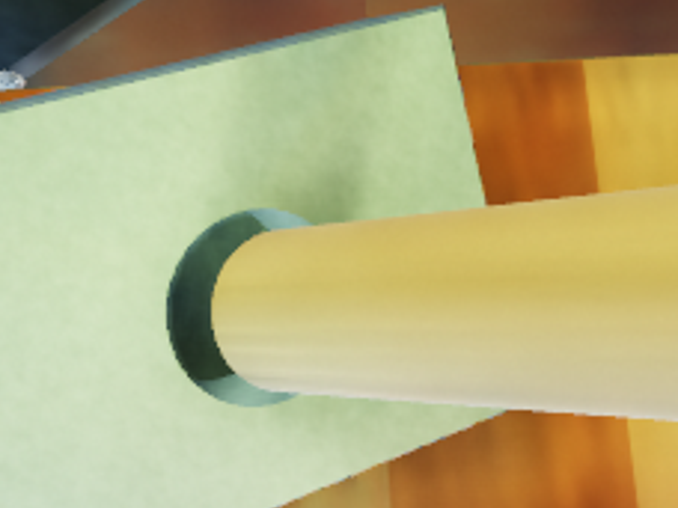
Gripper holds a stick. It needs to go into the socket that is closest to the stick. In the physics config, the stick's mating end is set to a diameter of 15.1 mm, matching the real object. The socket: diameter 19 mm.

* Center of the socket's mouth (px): [261, 307]
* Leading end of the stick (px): [280, 310]
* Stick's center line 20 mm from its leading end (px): [411, 310]
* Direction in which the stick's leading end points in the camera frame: [-0.62, 0.07, 0.78]
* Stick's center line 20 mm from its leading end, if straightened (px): [378, 338]
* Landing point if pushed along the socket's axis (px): [265, 306]
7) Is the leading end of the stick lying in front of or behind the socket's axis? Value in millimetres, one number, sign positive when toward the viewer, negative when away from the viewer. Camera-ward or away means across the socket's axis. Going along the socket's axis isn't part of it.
0
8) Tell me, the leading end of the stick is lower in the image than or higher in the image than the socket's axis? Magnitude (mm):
0 mm
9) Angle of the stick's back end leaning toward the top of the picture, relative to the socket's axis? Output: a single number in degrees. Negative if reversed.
9
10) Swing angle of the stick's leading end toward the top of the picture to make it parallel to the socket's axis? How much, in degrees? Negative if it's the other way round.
9
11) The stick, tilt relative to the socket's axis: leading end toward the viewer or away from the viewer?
Toward
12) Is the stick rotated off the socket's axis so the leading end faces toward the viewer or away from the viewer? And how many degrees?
7° toward
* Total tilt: 11°
